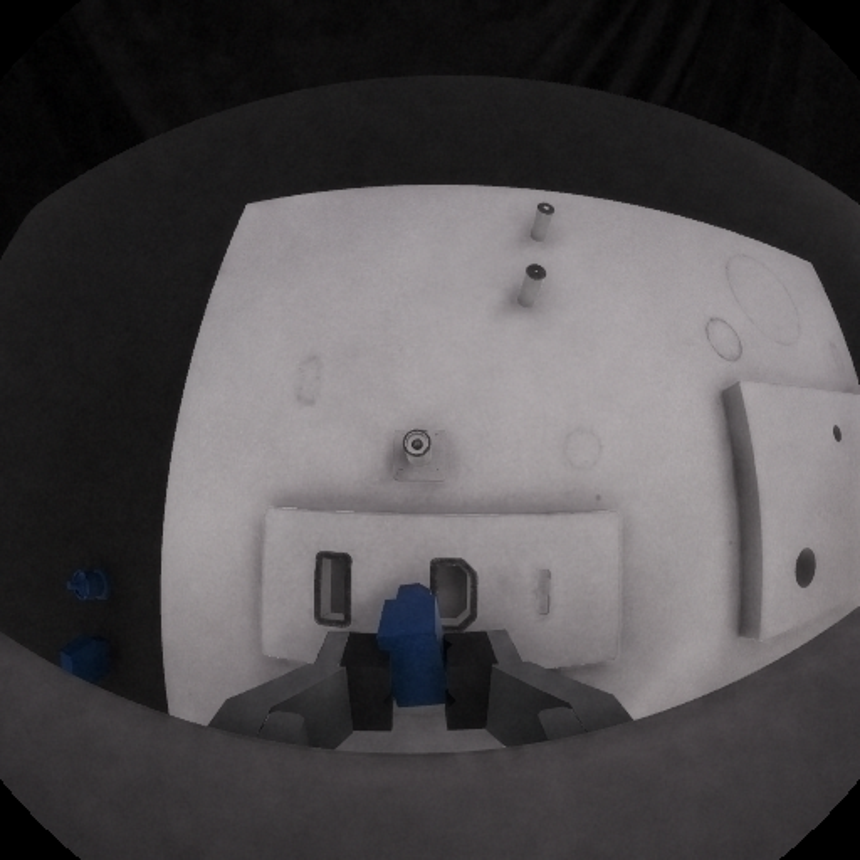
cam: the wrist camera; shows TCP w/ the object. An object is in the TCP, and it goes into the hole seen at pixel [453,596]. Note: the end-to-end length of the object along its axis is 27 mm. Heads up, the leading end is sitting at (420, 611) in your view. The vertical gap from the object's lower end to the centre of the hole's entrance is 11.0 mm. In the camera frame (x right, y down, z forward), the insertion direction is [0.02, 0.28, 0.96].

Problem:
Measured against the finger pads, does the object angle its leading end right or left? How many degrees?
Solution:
Right, 5°
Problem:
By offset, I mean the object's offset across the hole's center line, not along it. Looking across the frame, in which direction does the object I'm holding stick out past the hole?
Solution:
To the left.
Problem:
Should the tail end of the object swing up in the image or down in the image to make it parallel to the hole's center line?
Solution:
Up
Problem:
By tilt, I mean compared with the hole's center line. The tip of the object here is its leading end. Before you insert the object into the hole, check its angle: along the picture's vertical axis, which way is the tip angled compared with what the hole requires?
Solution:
Up
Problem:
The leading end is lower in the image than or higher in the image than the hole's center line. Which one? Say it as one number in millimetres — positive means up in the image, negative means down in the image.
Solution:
-2.6
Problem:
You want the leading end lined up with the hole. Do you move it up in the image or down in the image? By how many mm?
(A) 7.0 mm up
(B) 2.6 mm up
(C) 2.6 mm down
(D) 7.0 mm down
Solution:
B
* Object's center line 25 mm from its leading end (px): (413, 667)
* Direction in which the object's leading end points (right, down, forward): [0.04, -0.07, 1.00]
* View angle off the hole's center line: 9°
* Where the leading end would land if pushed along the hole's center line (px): (422, 604)
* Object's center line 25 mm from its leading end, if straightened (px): (414, 632)
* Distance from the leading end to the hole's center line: 9.8 mm
